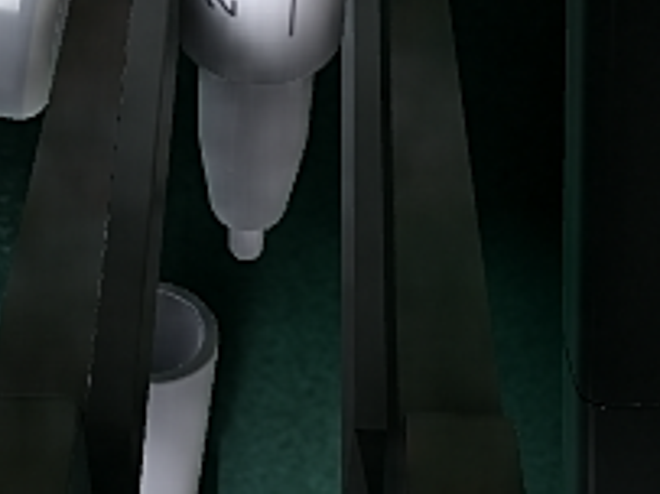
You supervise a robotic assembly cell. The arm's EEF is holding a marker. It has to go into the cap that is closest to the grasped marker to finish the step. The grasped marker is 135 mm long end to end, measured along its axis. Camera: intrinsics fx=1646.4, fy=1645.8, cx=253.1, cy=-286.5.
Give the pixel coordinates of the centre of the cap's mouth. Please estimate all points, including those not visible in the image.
(149, 330)
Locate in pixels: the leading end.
(245, 253)
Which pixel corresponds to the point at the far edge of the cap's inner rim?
(155, 291)
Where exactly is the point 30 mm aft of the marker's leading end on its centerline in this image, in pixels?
(258, 41)
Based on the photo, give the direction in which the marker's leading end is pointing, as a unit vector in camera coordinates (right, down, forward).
[-0.04, 0.81, 0.59]
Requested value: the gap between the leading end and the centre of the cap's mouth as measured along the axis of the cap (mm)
16.2 mm
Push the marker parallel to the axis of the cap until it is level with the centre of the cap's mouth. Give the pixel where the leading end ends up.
(229, 376)
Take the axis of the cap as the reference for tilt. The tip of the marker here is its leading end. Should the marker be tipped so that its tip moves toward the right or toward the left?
Its tip should move toward the left.
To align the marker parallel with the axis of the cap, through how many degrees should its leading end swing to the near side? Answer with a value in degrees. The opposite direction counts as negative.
+12
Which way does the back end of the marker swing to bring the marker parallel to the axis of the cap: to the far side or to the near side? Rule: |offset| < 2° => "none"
far side
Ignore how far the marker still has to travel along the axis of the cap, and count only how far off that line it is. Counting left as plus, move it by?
8.8 mm
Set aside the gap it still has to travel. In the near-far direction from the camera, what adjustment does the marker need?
Move it farther from the camera.
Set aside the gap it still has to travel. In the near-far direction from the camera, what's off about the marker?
It's too near the camera.
